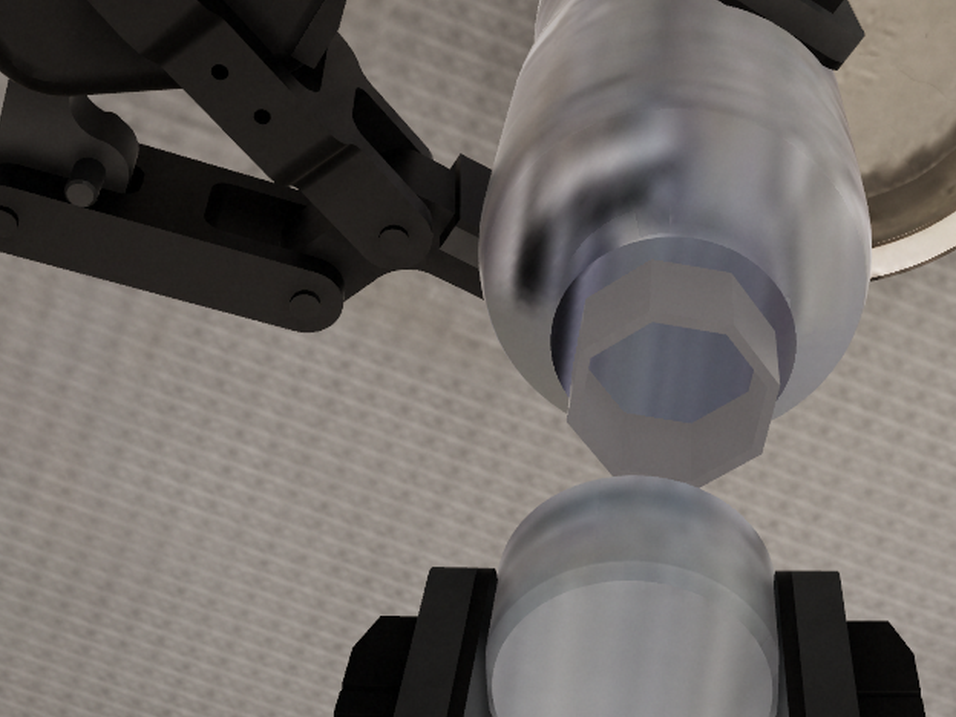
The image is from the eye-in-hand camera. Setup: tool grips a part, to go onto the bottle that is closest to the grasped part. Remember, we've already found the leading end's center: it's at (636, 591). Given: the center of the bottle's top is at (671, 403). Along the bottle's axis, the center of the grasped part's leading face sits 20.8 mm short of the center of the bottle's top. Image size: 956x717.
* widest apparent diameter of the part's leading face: 278 px
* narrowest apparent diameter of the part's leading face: 221 px
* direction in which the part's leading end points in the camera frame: [0.03, -0.47, 0.88]
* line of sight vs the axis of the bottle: 33 degrees
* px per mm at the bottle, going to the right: 8.3
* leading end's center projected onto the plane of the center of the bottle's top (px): (641, 482)
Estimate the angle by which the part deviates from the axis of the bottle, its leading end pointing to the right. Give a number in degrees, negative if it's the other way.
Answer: 0
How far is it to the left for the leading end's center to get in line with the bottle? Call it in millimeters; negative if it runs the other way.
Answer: -3.2
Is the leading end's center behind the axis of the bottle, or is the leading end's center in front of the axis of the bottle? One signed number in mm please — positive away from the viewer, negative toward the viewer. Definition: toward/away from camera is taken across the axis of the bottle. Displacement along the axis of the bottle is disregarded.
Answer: 11.7
